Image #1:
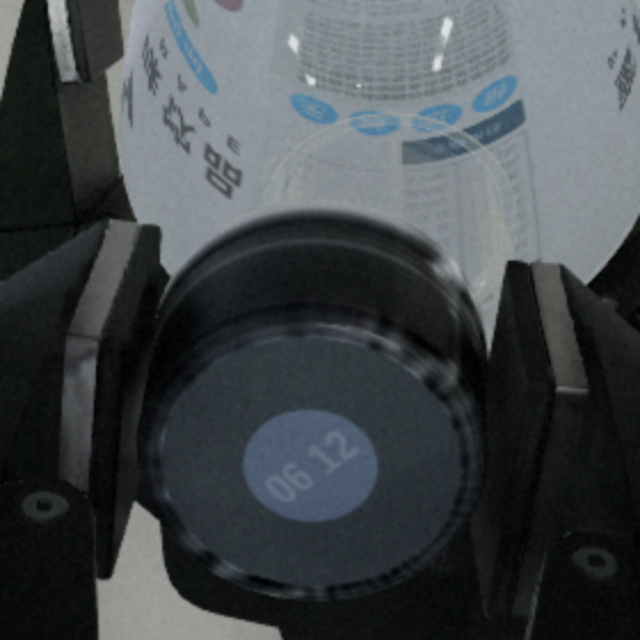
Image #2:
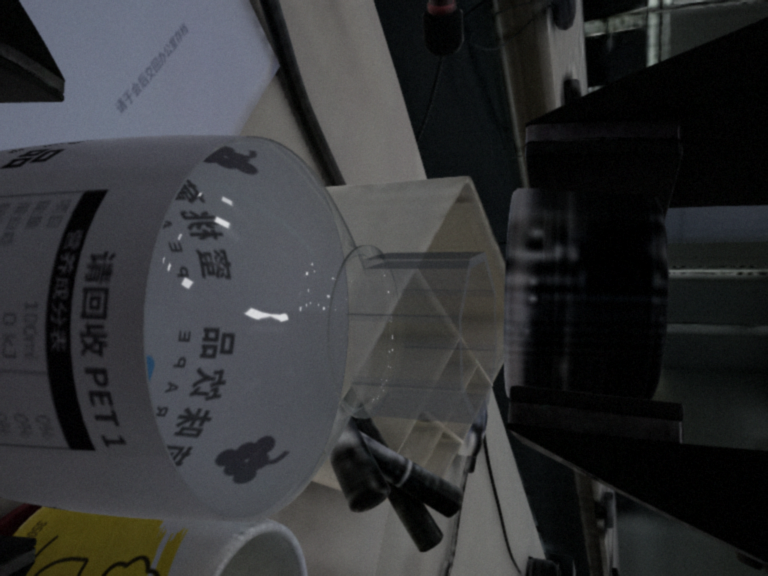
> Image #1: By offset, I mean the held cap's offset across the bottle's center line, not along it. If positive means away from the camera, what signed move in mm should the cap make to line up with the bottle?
+1 mm
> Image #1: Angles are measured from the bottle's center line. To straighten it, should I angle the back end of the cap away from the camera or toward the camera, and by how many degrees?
Away from the camera, 6 degrees
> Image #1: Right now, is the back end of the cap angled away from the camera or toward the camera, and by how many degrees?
Toward the camera, 6 degrees
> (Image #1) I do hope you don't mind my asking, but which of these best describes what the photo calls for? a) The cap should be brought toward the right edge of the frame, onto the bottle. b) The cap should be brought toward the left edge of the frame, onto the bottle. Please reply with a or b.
a
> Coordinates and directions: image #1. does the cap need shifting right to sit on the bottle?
yes
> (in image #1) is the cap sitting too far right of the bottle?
no
